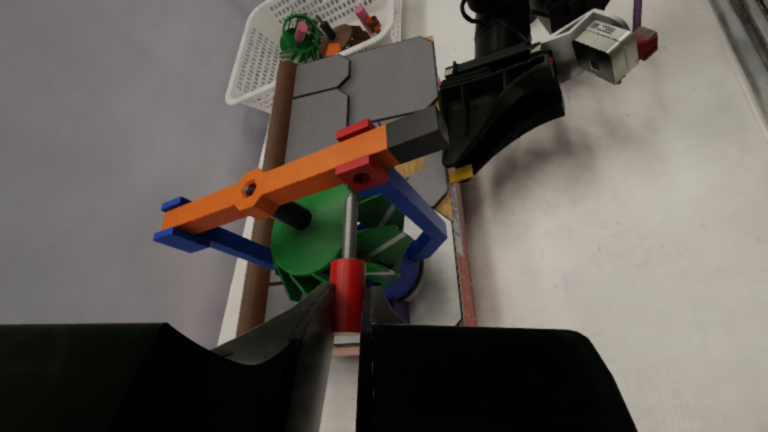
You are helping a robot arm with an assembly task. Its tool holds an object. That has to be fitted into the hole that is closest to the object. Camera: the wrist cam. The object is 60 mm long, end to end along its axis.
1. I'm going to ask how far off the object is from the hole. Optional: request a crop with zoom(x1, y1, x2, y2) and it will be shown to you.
zoom(310, 150, 420, 260)
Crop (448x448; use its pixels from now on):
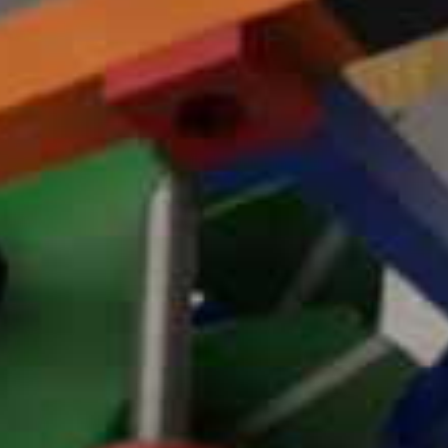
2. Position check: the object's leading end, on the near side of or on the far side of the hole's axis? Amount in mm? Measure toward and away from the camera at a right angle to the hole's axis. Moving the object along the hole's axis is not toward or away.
Near side, 0.9 mm
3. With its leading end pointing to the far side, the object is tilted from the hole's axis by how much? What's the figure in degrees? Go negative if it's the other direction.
-3
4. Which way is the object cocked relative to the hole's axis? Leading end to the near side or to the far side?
Near side
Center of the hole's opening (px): (212, 116)
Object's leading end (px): (169, 180)
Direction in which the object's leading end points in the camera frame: [0.00, -0.91, 0.41]
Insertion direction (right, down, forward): [-0.04, -0.89, 0.45]
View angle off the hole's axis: 57 degrees
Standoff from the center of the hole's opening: 8.8 mm
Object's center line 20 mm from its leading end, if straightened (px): (169, 346)
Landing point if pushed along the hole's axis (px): (169, 112)
